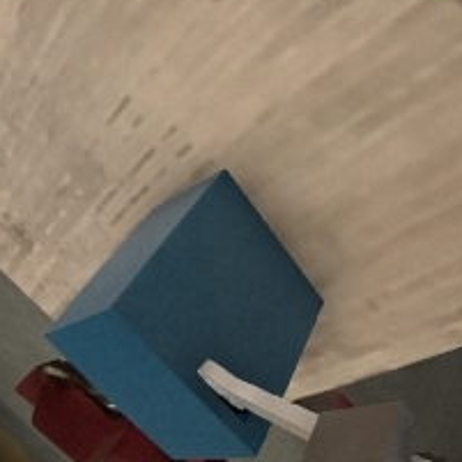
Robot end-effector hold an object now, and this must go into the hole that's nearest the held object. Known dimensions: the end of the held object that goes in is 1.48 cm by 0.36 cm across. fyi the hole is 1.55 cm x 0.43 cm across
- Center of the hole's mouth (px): [231, 400]
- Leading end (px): [212, 378]
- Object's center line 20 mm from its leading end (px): [249, 397]
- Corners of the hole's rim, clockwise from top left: [217, 376], [250, 411], [245, 423], [210, 388]
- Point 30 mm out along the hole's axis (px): [318, 387]
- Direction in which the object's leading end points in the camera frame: [-0.55, -0.05, 0.84]
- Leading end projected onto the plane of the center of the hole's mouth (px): [202, 380]
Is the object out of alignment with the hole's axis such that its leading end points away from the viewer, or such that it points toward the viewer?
Away
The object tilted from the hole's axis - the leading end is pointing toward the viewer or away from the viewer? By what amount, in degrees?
Away, 19.4°
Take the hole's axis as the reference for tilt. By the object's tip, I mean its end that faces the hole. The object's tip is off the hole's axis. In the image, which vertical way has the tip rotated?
Up
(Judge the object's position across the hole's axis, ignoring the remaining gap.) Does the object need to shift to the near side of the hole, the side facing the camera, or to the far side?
far
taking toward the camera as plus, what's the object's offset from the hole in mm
+9.3 mm
